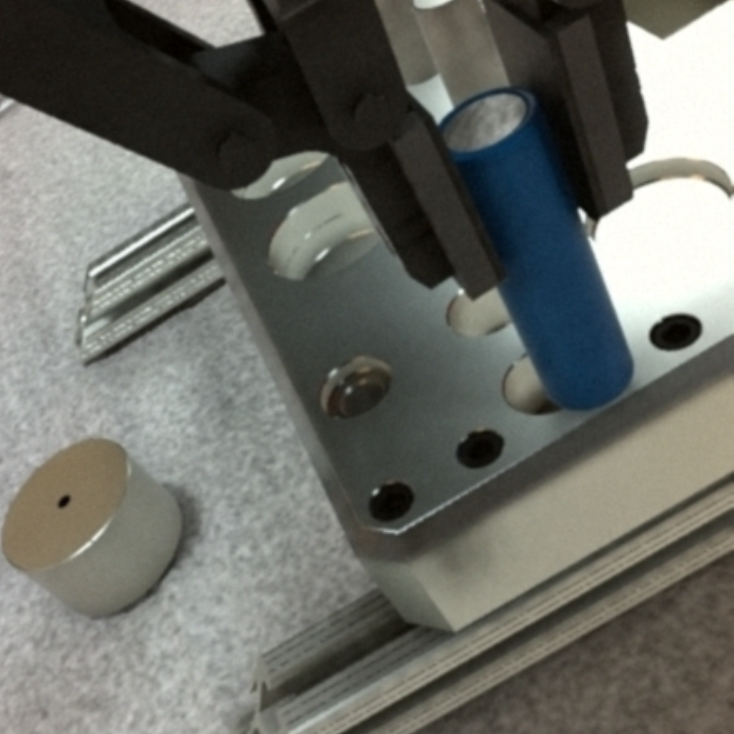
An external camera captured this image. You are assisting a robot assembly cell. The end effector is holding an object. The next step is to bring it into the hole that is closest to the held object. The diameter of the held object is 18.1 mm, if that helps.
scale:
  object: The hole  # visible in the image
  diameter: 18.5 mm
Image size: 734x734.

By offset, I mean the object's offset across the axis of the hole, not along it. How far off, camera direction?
5.9 mm too close to the camera.

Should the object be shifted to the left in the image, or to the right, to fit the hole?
It should be shifted to the left.

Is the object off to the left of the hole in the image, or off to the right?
It's off to the right.
